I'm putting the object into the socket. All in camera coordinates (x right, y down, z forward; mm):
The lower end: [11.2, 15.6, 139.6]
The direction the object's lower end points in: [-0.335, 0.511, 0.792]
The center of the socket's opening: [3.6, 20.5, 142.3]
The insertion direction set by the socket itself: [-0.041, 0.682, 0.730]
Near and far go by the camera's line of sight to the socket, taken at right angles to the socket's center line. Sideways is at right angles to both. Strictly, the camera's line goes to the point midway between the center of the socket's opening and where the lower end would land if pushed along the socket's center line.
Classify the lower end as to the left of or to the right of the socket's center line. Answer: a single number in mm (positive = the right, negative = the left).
7.0
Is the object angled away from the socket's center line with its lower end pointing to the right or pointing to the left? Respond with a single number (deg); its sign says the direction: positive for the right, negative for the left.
-18.5
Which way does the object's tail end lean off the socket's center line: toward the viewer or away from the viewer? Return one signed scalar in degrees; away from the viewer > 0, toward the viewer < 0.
-7.4
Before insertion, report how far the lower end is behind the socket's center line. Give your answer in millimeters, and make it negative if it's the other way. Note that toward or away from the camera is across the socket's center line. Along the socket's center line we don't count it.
2.9
